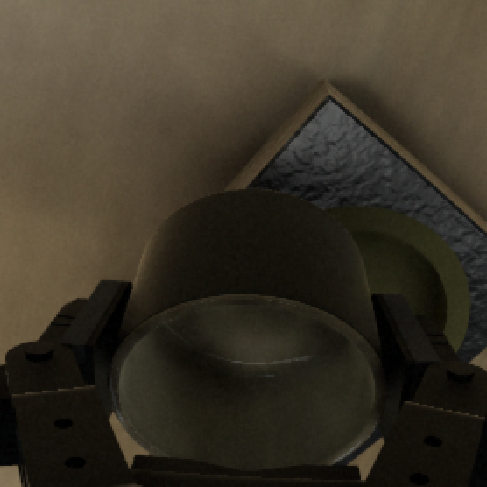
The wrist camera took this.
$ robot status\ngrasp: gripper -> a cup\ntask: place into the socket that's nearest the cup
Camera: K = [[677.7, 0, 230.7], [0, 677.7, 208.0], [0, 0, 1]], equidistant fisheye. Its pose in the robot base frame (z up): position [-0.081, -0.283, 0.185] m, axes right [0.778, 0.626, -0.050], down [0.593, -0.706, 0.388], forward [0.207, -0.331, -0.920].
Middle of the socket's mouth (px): (348, 321)
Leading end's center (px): (252, 284)
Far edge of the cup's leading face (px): (264, 364)
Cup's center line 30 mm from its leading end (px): (248, 373)
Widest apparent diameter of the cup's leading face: 225 px
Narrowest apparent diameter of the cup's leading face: 176 px
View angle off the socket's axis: 33°
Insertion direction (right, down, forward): [0.05, -0.39, 0.92]
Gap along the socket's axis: 20.2 mm
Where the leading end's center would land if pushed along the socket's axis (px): (253, 248)
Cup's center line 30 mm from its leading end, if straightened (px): (248, 355)
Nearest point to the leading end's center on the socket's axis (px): (356, 362)
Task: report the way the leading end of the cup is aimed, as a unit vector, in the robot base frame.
[-0.10, 0.12, -0.99]
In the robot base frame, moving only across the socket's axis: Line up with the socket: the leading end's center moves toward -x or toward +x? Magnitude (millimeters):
+x, 36.0 mm
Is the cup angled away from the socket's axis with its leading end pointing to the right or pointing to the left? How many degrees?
Right, 1°
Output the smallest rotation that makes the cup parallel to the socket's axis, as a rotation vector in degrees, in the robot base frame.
[-7, -6, 0]
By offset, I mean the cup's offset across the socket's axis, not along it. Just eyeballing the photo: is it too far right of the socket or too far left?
It's too far left.
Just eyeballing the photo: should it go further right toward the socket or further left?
It should go further right.
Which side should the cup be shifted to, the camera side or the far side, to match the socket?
The far side, 26.3 mm.
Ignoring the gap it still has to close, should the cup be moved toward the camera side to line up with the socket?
No
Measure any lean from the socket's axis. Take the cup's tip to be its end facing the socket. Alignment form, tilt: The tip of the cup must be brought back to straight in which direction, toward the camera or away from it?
The tip must be brought back 9° away from the camera.
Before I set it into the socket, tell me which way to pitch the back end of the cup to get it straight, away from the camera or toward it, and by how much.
Toward the camera by 9°
